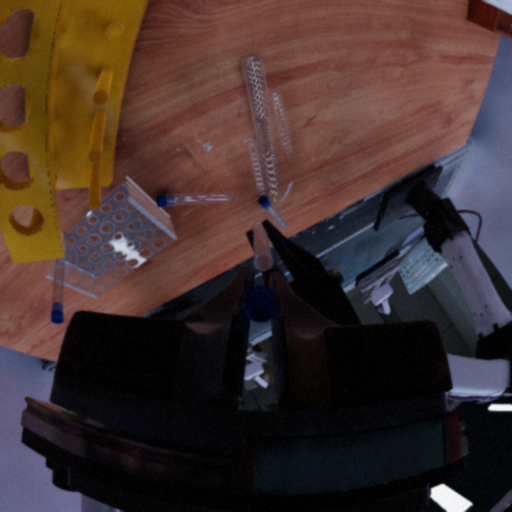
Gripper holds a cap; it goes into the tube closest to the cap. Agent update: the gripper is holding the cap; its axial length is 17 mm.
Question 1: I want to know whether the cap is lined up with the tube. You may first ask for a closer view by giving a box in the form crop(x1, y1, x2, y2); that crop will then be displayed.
crop(210, 210, 310, 310)
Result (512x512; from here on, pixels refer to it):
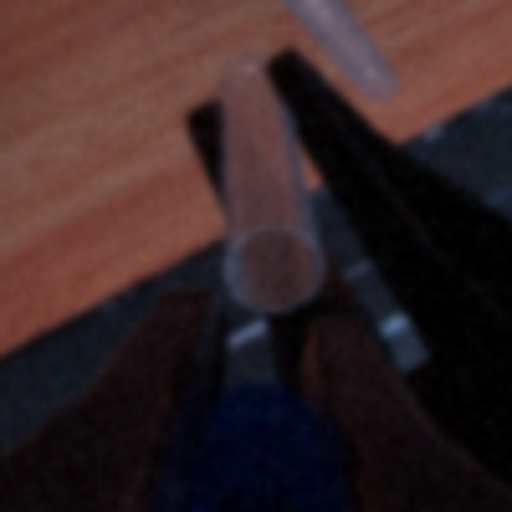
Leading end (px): x=261, y=414

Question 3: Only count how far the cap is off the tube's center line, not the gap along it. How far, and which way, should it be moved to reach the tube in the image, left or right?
3.1 mm right

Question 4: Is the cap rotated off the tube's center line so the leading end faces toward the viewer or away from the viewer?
Toward

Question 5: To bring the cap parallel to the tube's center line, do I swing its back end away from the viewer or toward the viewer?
Toward
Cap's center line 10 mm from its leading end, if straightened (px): x=265, y=471

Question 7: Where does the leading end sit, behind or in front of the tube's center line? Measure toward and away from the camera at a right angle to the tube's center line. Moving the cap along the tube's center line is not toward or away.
Behind
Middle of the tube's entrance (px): x=274, y=269
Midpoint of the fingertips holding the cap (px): x=261, y=295

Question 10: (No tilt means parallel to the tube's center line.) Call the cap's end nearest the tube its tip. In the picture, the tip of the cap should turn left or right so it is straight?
left
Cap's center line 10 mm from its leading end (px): x=258, y=483
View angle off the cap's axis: 42°
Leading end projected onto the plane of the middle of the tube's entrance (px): x=250, y=286
